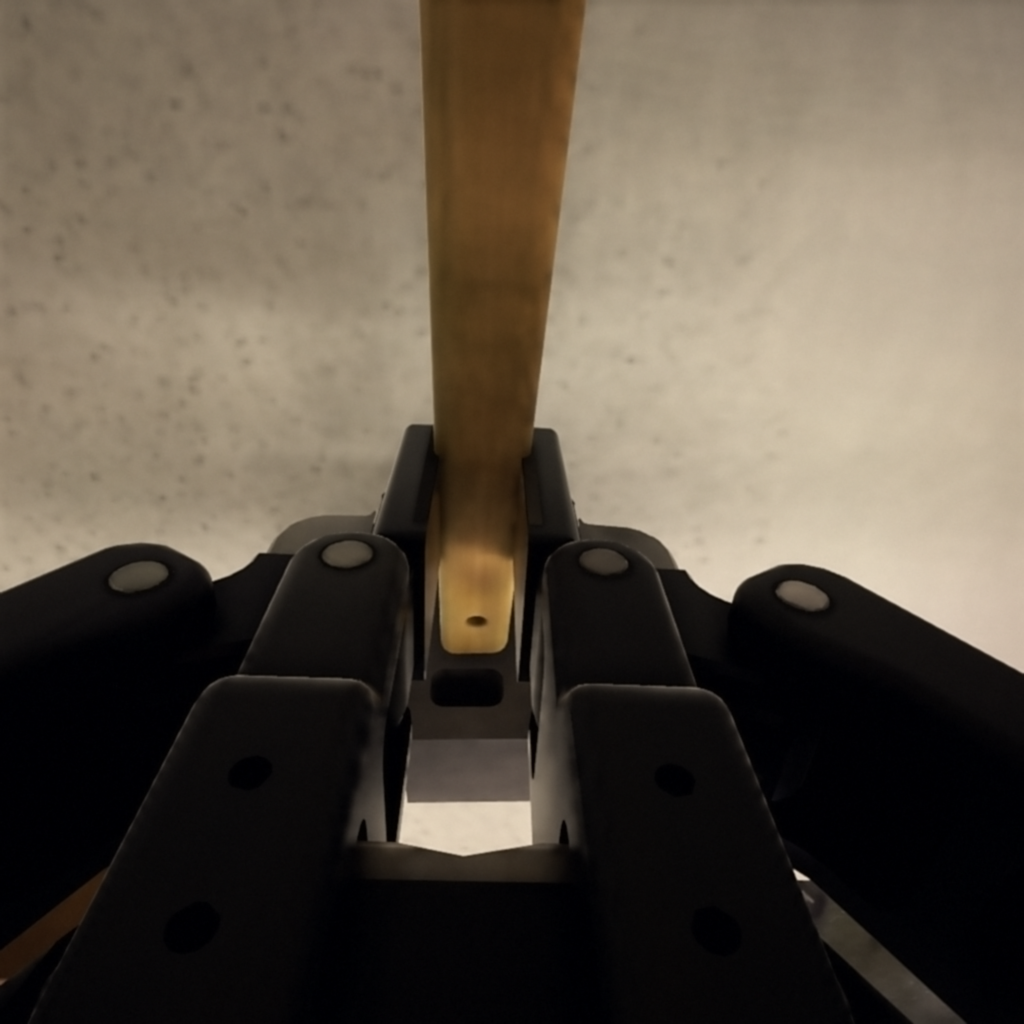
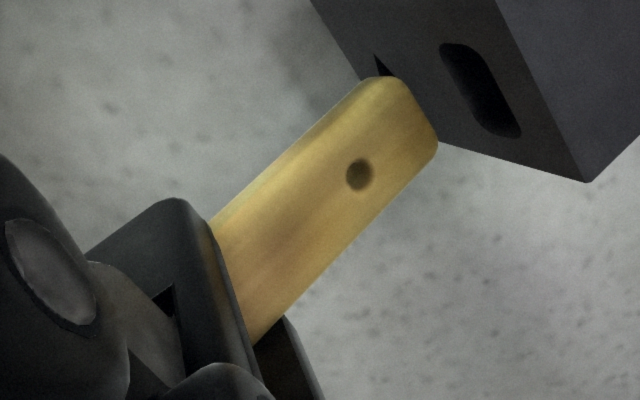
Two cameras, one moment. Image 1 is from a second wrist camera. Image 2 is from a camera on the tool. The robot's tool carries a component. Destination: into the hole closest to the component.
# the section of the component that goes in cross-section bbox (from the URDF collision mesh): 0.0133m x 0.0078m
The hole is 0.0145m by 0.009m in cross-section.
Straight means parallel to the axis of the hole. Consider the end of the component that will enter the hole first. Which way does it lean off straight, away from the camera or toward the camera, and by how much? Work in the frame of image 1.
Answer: Away from the camera, 7°

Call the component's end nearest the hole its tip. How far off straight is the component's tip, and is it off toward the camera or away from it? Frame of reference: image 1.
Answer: 7°, away from the camera

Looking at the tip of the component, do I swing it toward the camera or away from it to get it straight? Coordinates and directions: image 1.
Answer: Toward

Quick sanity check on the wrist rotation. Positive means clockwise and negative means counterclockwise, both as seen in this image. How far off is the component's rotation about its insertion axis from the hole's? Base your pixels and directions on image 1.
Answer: -2°

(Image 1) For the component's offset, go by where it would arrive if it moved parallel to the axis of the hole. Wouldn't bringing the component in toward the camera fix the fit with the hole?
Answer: Yes

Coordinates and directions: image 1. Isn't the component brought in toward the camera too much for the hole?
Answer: No

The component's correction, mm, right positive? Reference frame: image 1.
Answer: -1.3 mm
